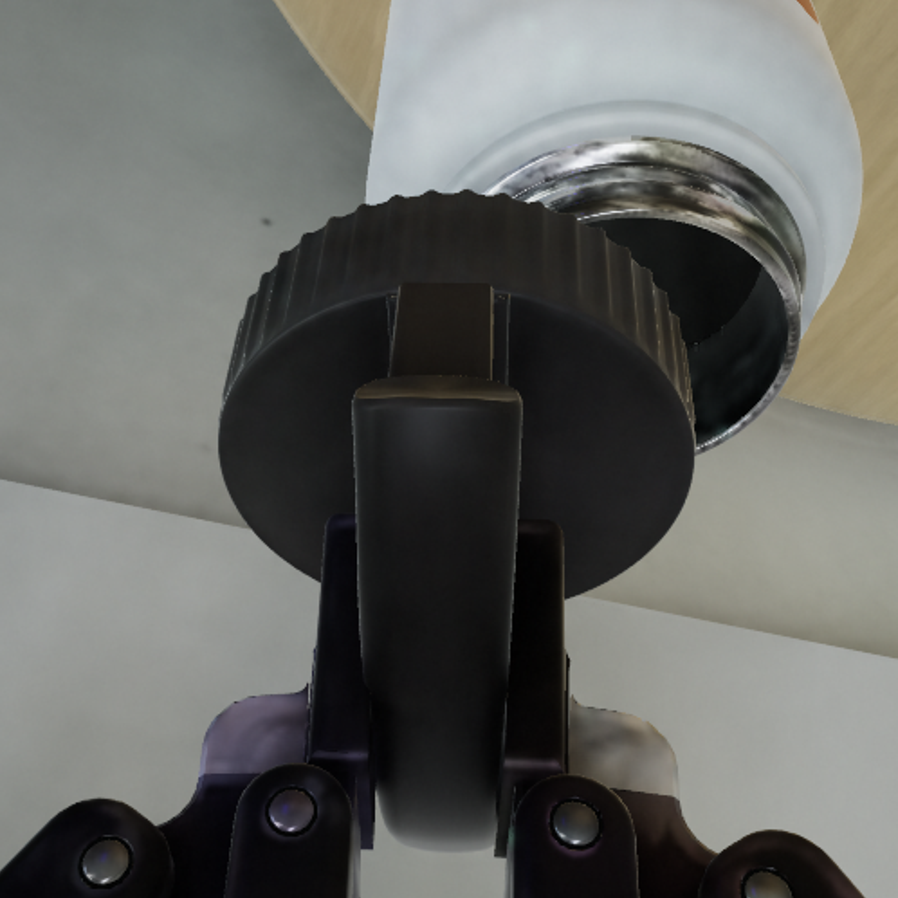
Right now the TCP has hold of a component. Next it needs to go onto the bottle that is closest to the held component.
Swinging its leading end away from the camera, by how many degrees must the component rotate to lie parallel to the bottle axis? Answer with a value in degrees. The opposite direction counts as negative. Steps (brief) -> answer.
Leading end at (456, 378)
50 mm back along its center line: (443, 645)
If it were straight, that would be at (446, 646)
The difference has a component of 0.5 px toward the camera
At about 4.65 px/mm, that's 0.5 / 4.65 = 0.1 mm
Its tail end leans asin(0.1 / 50) = 0° that way
Answer: 0
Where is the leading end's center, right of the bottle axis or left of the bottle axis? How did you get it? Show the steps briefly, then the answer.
Leading end at (456, 378), bottle at (620, 355)
Gap along the axis ≈ 14.6 mm
Pushed straight on, it lands at (458, 318)
Its miss has a component of 159.8 px left
Scale that way ≈ 6.17 px/mm
Offset = 159.8 / 6.17 = 25.9 mm
Answer: Left
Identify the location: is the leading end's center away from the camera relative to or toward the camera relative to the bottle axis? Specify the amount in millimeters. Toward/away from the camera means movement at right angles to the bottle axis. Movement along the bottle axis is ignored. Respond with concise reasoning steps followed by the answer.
Leading end at (456, 378), bottle at (620, 355)
Gap along the axis ≈ 14.6 mm
Pushed straight on, it lands at (458, 318)
Its miss has a component of 45.7 px toward the camera
Scale that way ≈ 4.67 px/mm
Offset = 45.7 / 4.67 = 9.8 mm
Answer: Toward, 9.8 mm
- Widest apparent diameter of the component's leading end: 449 px
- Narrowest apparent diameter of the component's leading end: 337 px
